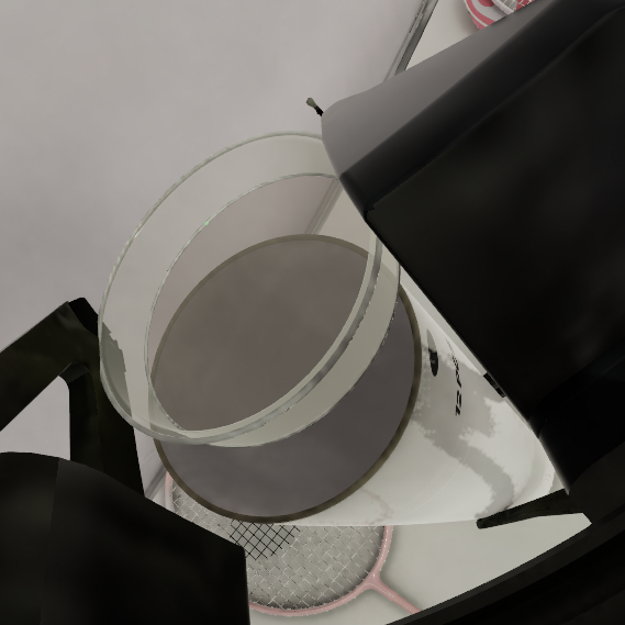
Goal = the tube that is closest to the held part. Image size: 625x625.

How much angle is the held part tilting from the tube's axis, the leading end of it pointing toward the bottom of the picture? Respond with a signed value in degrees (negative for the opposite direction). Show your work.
Leading end at x=258, y=300
10 mm back along its center line: x=228, y=278
If it were straight, that would be at x=231, y=281
The difference has a component of 1.3 px toward the top of the picture
At about 5.25 px/mm, that's 1.3 / 5.25 = 0.2 mm
Its rear end leans asin(0.2 / 10) = 1° that way, so its leading end points toward the bottom of the picture
Answer: 1
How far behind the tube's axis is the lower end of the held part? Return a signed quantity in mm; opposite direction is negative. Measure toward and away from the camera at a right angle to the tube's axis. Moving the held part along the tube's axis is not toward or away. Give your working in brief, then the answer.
Leading end at x=258, y=300, tube at x=268, y=370
Gap along the axis ≈ 10.8 mm
Pushed straight in, it lands at x=284, y=317
Its miss has a component of 14.8 px away from the viewer
Scale that way ≈ 3.87 px/mm
Offset = 14.8 / 3.87 = 3.8 mm
Answer: 3.8
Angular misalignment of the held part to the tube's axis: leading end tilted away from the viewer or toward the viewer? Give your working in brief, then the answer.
Leading end at x=258, y=300
10 mm back along its center line: x=228, y=278
If it were straight, that would be at x=231, y=281
The difference has a component of 4.2 px away from the viewer
At about 3.96 px/mm, that's 4.2 / 3.96 = 1.1 mm
Its rear end leans asin(1.1 / 10) = 6° that way, so its leading end points toward the viewer
Answer: Toward
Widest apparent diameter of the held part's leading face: 303 px
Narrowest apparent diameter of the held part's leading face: 220 px
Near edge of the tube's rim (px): x=390, y=441
